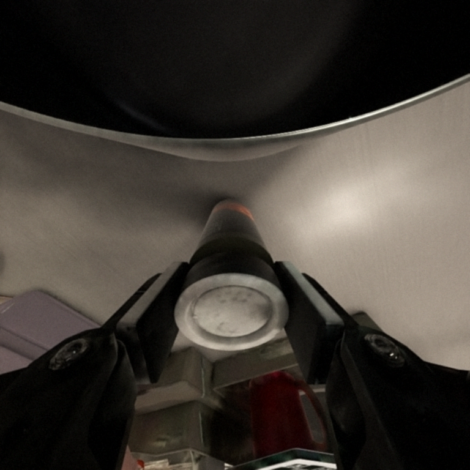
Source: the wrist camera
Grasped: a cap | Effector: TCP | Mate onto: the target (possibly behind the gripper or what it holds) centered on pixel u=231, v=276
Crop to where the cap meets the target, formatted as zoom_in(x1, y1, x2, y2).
zoom_in(160, 190, 310, 340)
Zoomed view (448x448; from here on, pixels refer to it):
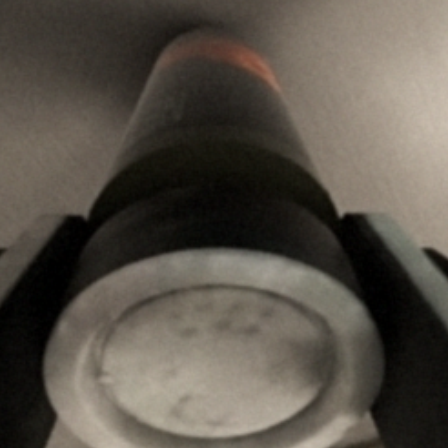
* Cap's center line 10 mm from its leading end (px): x=214, y=364
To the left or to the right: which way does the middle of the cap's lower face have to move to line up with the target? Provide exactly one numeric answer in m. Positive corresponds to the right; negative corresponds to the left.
0.0000
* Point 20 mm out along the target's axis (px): x=213, y=375
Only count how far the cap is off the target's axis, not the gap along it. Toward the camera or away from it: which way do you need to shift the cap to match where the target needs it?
Toward
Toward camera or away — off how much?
3.2 mm away from the camera.
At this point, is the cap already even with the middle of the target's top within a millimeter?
No
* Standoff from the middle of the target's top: 0.0059 m
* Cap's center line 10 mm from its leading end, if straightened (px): x=213, y=363
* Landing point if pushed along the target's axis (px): x=214, y=273
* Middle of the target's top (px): x=214, y=257
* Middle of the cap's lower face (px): x=213, y=301
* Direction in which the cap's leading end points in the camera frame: [-0.03, -0.44, 0.90]
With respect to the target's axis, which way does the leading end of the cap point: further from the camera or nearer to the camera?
Nearer
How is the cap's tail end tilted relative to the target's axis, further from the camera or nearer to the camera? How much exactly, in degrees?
Further, 2 degrees
